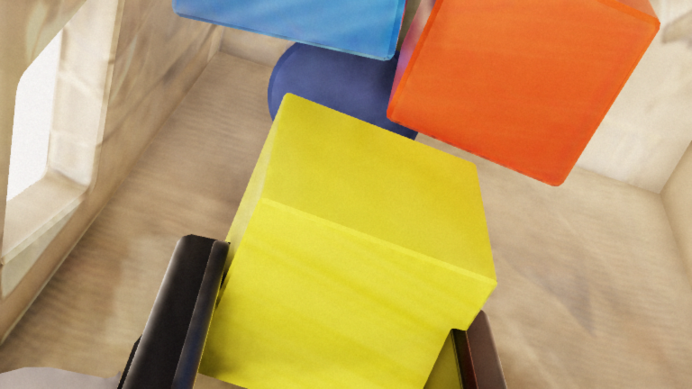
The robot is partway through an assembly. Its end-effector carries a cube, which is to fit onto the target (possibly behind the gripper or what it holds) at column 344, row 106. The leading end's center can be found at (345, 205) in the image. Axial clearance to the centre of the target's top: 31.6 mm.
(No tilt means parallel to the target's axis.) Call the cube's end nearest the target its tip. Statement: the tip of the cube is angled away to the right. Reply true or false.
false

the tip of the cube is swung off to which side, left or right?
left

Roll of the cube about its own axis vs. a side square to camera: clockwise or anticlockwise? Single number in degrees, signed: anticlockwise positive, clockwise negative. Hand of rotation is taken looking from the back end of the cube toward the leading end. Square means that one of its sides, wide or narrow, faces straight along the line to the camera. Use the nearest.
-18

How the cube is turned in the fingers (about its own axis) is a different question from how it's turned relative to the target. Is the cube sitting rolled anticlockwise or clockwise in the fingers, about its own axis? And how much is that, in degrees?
Clockwise, 6°

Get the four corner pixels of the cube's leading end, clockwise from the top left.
(286, 89), (477, 163), (395, 303), (223, 244)

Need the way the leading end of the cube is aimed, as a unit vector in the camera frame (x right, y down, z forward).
[0.05, -0.55, 0.83]

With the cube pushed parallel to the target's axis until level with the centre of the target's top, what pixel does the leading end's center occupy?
(370, 112)

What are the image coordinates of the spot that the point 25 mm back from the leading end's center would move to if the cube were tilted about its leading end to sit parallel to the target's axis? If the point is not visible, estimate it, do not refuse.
(315, 313)
